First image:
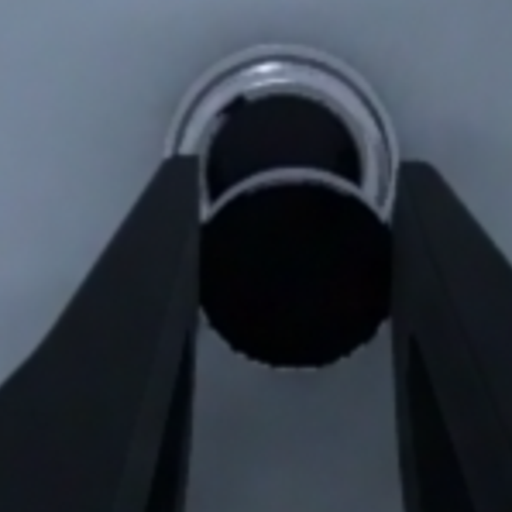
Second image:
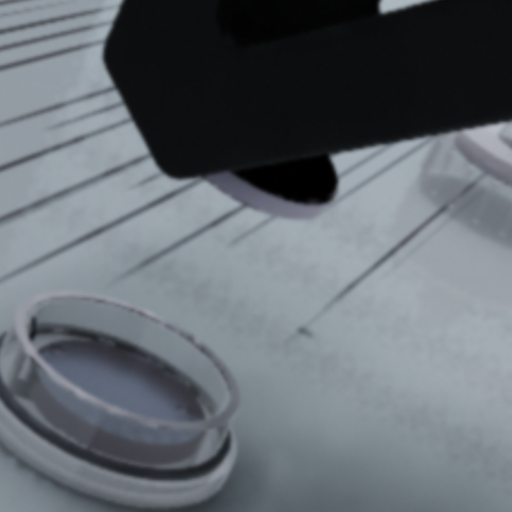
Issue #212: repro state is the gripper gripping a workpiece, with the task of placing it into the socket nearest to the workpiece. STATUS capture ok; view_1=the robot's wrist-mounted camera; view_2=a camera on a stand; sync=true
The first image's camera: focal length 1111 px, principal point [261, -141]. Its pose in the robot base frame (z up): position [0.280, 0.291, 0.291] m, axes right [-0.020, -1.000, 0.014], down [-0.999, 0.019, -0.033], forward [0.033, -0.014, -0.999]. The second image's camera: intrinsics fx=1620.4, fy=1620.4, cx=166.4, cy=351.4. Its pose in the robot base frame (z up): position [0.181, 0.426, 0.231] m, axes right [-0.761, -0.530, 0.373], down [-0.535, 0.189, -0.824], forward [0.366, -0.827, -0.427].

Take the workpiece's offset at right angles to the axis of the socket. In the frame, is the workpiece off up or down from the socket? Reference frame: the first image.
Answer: down

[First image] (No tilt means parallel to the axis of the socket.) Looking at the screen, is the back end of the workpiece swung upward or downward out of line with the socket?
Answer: downward

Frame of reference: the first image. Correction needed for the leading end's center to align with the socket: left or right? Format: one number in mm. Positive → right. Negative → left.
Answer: -0.3

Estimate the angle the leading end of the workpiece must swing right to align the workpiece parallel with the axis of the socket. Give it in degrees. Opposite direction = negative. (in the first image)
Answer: -1

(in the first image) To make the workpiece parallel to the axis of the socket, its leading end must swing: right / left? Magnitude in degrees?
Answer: left, 1°
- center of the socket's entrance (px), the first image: [282, 176]
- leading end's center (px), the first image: [294, 260]
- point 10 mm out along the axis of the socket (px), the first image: [285, 198]
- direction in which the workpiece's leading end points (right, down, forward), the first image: [0.01, -0.16, 0.99]
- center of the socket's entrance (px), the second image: [128, 356]
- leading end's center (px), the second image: [237, 158]
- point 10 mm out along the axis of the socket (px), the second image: [164, 276]
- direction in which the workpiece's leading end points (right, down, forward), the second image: [-0.50, 0.70, 0.51]
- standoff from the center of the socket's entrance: 24.9 mm
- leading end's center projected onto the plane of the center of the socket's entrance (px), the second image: [144, 366]
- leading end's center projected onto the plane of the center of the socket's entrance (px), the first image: [285, 192]

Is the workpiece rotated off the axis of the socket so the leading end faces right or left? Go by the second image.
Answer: left

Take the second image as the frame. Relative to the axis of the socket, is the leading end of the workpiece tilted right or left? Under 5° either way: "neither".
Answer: left
